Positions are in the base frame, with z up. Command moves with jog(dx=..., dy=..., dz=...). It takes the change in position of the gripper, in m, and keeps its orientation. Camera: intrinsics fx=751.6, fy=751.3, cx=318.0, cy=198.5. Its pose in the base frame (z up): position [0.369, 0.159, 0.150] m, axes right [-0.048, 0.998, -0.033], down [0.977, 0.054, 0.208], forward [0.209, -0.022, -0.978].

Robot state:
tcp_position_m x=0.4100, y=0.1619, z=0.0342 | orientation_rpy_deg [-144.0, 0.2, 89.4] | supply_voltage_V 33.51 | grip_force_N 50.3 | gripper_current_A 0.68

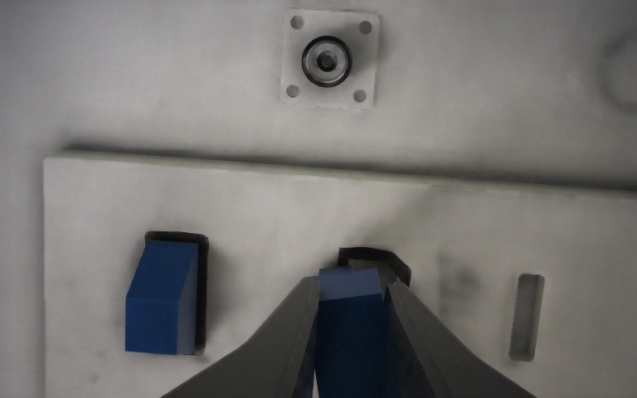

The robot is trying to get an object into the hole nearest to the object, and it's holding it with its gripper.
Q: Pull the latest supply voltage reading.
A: 33.51 V
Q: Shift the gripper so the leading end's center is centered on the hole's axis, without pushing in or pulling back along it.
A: jog(dx=-0.0002, dy=0.0040, dz=0.0000)
